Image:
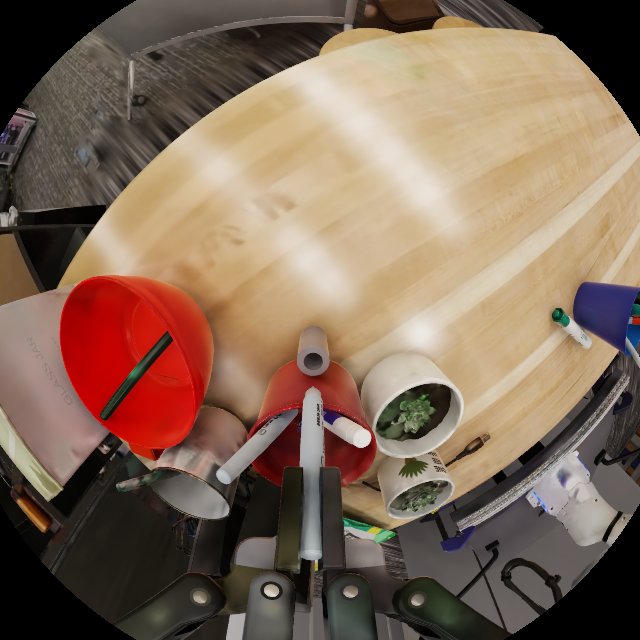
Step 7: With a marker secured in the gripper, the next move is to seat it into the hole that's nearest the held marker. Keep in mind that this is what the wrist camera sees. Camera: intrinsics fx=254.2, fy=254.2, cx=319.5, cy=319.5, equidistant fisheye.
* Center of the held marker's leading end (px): (313, 386)
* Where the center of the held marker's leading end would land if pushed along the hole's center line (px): (313, 367)
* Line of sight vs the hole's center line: 25°
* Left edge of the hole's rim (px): (303, 361)
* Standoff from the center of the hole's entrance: 26.6 mm
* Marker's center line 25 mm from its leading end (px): (312, 413)
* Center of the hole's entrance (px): (313, 361)
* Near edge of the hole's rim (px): (313, 352)
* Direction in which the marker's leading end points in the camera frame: [-0.02, -0.31, 0.95]
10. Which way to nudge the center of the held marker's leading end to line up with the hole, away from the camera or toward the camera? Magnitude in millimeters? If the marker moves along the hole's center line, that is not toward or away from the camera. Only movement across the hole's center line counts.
4.1 mm toward
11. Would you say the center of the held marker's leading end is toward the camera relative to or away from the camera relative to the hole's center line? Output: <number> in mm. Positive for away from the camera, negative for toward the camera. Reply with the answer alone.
4.1
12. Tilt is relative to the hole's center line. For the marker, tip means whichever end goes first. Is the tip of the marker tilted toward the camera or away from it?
toward
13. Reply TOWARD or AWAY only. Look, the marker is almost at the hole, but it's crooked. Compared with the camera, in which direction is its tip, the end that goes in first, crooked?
TOWARD
